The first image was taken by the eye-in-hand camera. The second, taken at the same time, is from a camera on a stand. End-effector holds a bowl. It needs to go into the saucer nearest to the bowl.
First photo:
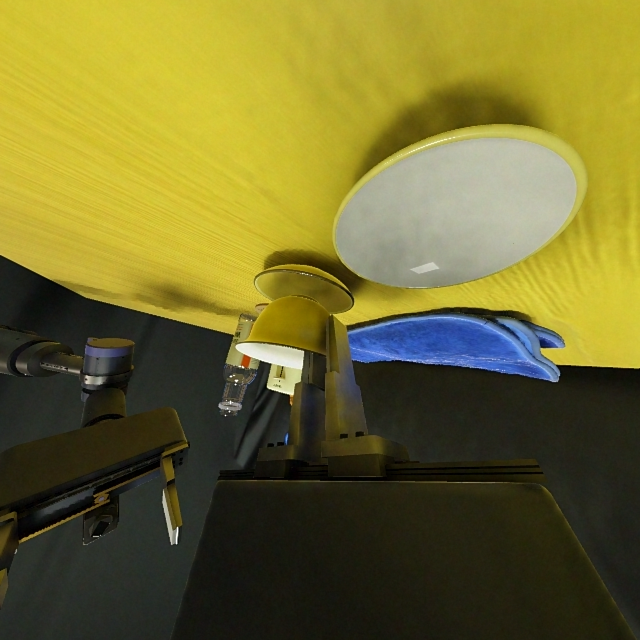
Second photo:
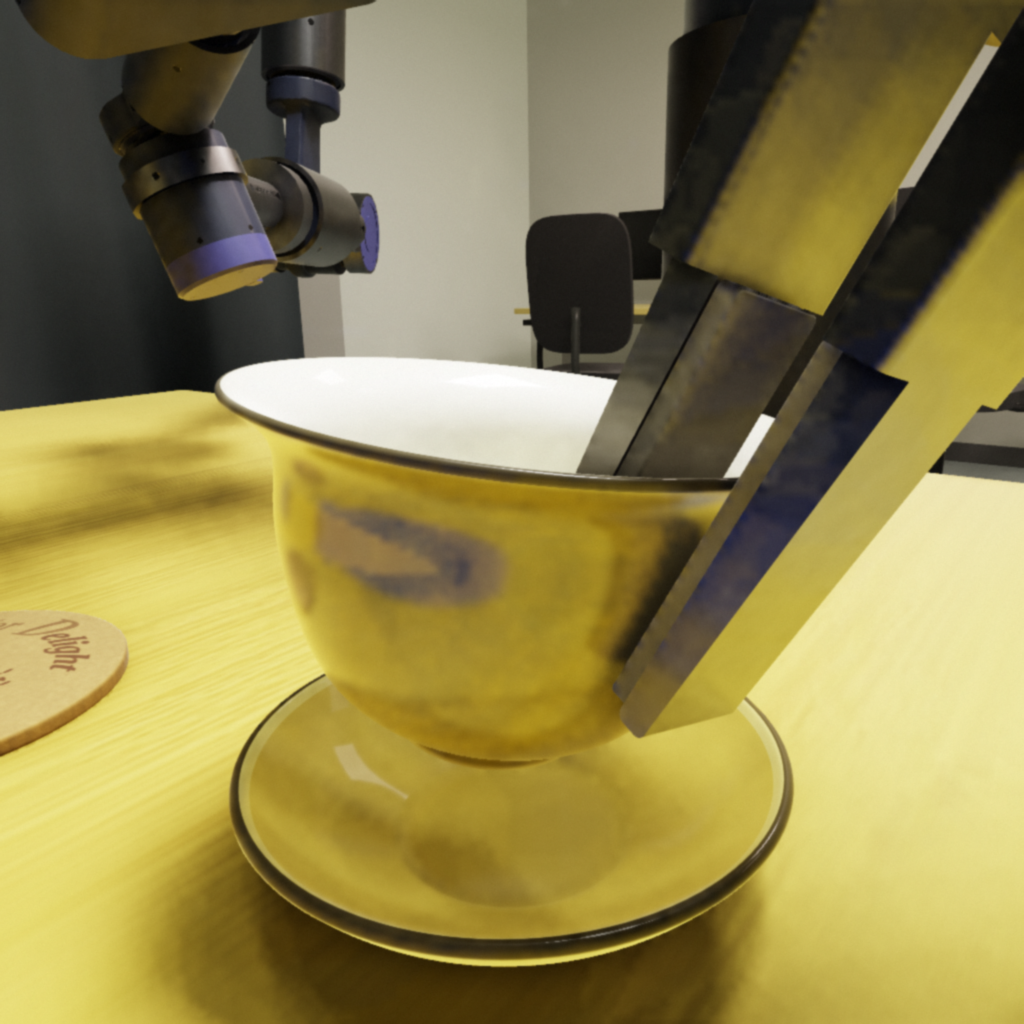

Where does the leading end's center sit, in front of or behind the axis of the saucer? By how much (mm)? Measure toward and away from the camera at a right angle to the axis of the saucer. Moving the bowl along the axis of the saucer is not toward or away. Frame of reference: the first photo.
4 mm behind

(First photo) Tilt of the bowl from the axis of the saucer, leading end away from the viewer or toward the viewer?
away

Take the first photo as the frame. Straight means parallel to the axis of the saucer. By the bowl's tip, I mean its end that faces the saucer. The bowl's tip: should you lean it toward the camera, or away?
toward

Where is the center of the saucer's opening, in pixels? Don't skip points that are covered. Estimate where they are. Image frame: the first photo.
[304, 297]

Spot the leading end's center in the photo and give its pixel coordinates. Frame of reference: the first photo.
[303, 303]

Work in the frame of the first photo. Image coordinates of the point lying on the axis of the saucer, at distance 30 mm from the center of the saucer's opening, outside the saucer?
[297, 327]

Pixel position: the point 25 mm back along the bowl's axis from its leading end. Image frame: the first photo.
[297, 326]

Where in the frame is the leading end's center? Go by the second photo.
[488, 714]

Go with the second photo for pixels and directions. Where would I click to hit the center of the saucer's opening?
[509, 737]

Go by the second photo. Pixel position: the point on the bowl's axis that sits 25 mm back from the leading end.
[503, 582]

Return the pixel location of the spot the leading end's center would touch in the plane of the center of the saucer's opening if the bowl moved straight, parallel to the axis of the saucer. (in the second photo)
[488, 736]

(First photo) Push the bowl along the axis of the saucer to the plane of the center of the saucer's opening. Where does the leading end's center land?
[304, 299]
